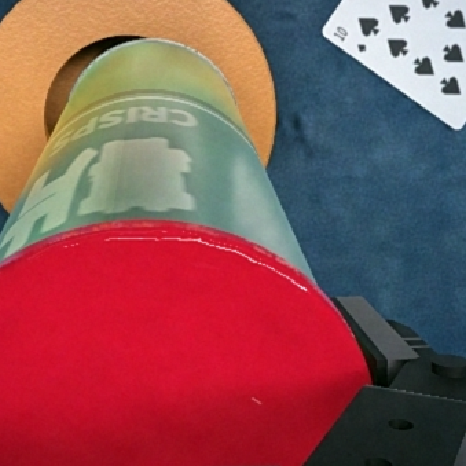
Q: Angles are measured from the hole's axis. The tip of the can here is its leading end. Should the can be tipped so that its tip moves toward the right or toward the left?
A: Its tip should move toward the left.
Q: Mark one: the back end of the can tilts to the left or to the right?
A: left
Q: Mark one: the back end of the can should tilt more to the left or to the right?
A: right
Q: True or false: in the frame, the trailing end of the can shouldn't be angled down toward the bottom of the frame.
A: True
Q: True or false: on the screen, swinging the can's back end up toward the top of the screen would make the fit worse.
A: False
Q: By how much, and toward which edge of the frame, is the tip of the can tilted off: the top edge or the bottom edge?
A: 7° toward the top edge
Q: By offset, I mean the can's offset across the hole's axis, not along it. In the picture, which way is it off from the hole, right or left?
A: right
